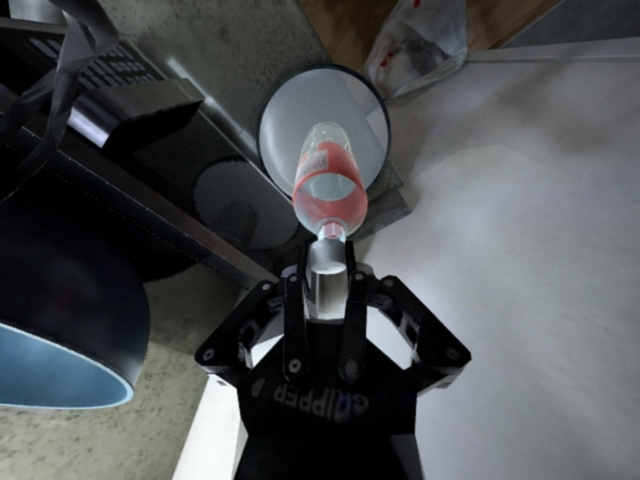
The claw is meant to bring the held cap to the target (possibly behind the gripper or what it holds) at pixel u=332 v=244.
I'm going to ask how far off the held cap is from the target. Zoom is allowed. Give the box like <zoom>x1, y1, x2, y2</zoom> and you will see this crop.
<zoom>270, 180, 370, 280</zoom>
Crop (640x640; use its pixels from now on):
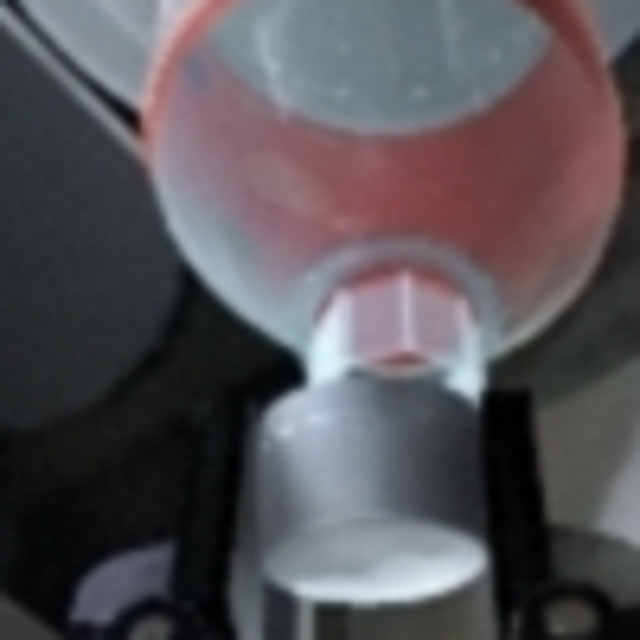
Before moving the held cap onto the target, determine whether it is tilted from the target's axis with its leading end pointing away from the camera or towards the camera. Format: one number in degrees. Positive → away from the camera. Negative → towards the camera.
-21.0
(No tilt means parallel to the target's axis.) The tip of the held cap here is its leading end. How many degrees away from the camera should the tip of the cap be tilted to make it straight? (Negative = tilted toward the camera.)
21.0°
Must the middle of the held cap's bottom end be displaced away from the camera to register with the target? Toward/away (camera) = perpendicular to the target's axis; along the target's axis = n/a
yes
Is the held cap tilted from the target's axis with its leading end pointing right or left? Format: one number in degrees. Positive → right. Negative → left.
-0.8
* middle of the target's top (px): (399, 415)
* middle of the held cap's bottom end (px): (370, 428)
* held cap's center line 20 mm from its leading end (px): (376, 566)
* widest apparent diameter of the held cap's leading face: 227 px
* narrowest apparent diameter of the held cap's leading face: 102 px
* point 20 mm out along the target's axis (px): (403, 517)
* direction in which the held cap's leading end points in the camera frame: [-0.02, -0.88, 0.48]
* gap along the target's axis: 5.8 mm
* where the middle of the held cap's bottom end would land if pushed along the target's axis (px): (370, 400)
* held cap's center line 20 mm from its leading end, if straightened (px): (372, 535)
